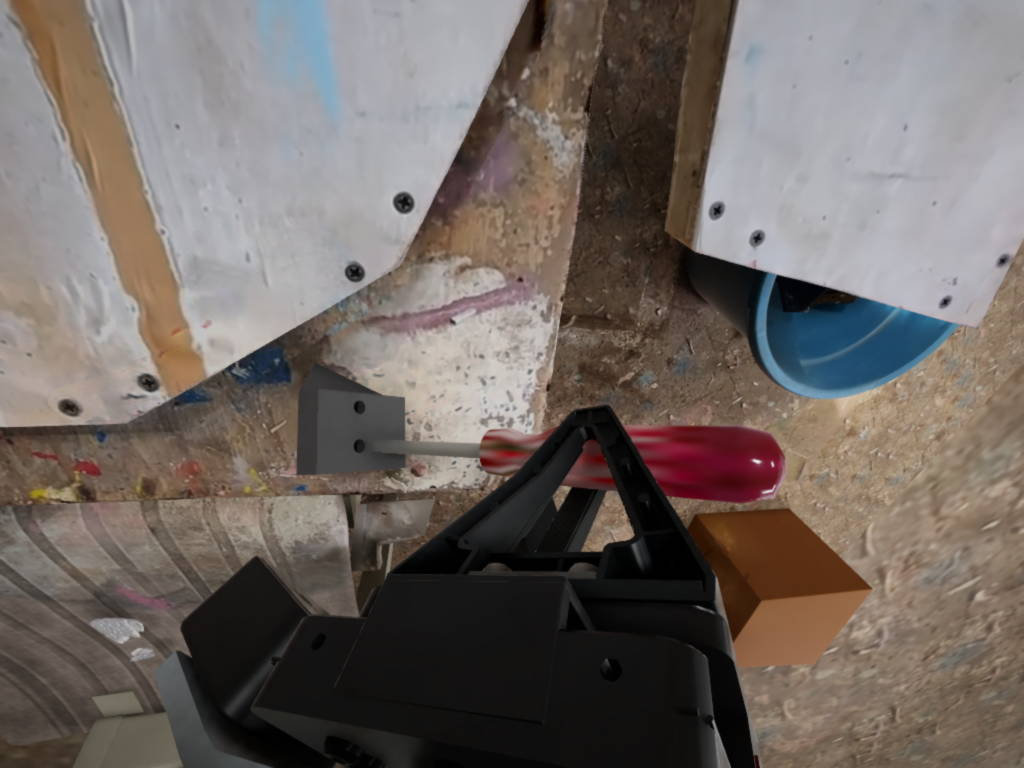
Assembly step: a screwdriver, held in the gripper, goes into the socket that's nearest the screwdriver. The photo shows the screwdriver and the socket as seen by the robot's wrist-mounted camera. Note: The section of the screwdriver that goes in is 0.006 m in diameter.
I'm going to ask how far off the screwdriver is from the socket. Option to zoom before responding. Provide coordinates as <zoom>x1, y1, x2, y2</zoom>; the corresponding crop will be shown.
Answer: <zoom>340, 380, 440, 480</zoom>
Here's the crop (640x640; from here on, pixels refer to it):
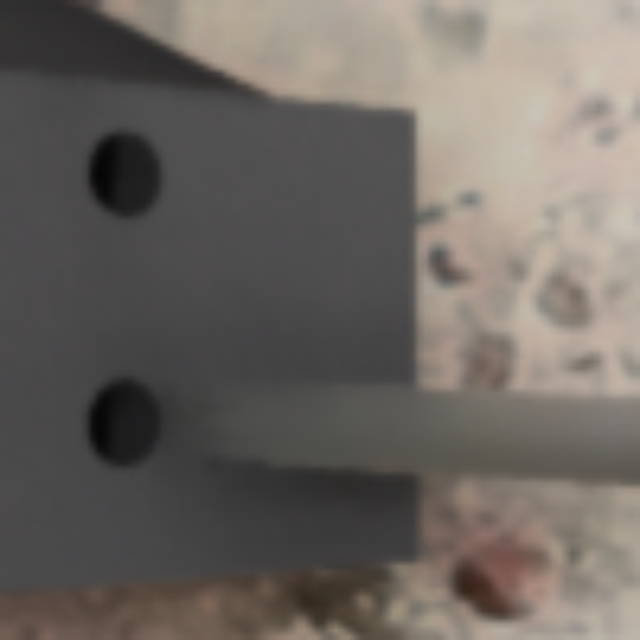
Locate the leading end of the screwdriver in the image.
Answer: [180, 418]
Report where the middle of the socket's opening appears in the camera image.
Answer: [124, 423]
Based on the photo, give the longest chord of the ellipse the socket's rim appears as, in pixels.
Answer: 90 px
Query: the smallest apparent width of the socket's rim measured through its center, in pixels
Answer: 73 px
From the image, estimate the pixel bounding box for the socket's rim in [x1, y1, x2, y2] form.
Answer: [87, 378, 161, 467]
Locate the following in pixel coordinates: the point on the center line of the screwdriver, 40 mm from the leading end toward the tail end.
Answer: [570, 437]
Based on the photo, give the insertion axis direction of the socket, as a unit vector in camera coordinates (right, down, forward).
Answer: [-0.83, 0.12, 0.54]
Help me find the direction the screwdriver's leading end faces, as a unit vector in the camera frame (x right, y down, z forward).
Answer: [-0.84, 0.04, 0.55]
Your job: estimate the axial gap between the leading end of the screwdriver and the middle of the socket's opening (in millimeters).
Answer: 2 mm
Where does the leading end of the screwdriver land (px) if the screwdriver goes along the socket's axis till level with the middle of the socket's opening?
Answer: [167, 419]
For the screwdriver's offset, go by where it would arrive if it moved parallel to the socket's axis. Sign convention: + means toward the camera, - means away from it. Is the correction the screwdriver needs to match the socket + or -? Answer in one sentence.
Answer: The correction is +.
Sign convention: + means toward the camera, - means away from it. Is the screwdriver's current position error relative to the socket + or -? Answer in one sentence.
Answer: The error is -.
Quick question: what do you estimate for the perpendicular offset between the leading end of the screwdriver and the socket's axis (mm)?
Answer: 4 mm
